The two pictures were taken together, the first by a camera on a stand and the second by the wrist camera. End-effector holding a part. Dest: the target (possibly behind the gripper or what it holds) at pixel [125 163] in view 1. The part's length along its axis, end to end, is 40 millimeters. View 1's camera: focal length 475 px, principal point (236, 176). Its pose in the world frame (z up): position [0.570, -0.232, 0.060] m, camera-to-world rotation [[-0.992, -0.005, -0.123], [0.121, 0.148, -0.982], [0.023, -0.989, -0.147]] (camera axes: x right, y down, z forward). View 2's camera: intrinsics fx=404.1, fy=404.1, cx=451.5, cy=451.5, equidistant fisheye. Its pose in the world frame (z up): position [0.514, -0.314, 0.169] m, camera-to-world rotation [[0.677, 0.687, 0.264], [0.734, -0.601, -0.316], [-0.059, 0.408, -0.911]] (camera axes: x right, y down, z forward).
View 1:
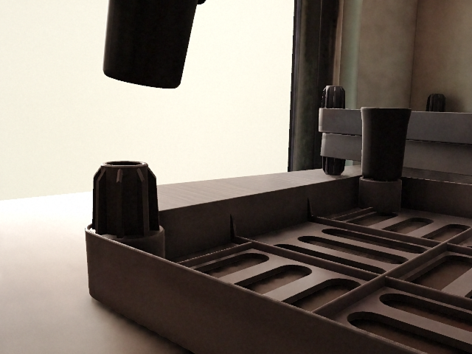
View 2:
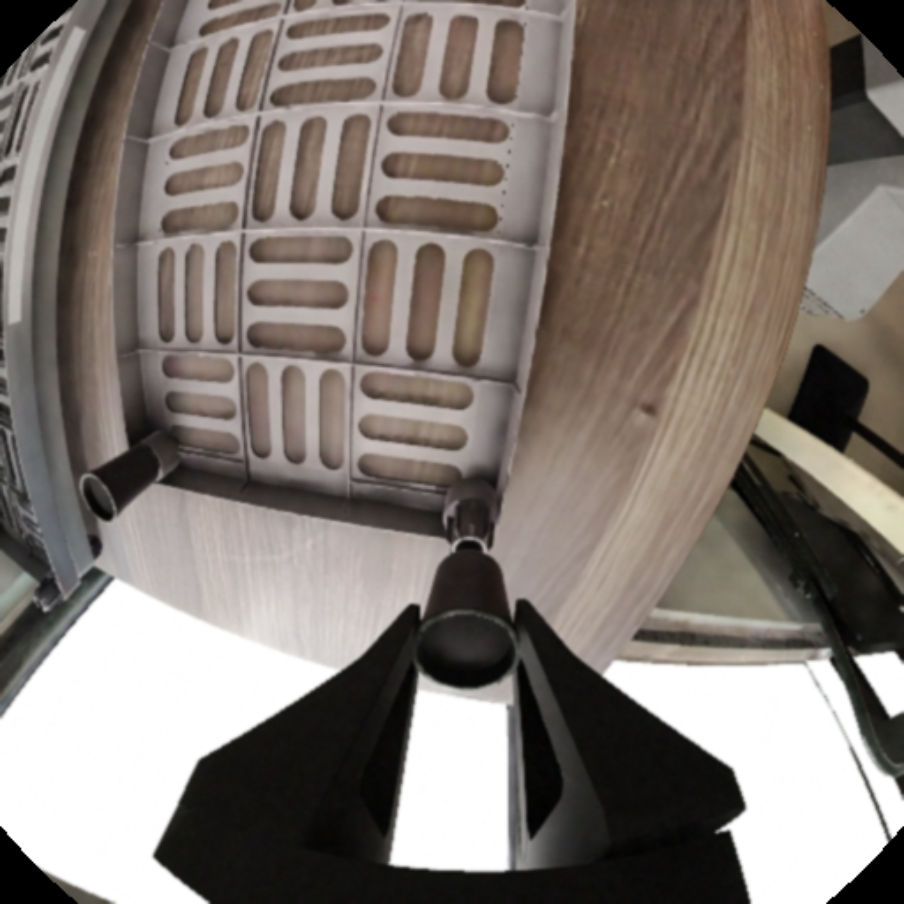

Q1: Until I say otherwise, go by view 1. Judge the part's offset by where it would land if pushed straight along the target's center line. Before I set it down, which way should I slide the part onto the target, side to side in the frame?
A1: Left
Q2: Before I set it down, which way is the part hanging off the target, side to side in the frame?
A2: Right
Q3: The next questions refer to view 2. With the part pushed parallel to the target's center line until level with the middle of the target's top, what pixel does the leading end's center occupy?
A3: (470, 534)
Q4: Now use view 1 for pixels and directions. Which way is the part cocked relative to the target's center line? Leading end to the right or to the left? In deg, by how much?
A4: 8° left
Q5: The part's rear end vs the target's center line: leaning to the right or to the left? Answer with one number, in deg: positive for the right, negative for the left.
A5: 8
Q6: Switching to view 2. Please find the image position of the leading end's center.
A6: (469, 577)
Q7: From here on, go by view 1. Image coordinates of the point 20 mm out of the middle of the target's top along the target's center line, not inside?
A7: (124, 97)
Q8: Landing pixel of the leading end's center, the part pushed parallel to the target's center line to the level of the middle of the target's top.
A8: (141, 165)
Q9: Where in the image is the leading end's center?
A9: (141, 81)
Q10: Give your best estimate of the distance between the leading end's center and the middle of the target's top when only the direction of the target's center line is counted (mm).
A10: 24.9
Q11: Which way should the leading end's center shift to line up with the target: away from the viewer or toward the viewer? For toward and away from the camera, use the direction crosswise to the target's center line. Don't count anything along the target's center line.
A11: away
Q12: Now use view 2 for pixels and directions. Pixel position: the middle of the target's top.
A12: (469, 550)
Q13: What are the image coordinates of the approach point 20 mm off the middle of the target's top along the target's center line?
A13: (467, 585)
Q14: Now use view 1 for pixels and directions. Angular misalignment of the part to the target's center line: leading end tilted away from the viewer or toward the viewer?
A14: away
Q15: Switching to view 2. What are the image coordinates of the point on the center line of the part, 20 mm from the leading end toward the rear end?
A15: (467, 610)
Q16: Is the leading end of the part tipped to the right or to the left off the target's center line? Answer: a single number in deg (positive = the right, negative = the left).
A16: 0
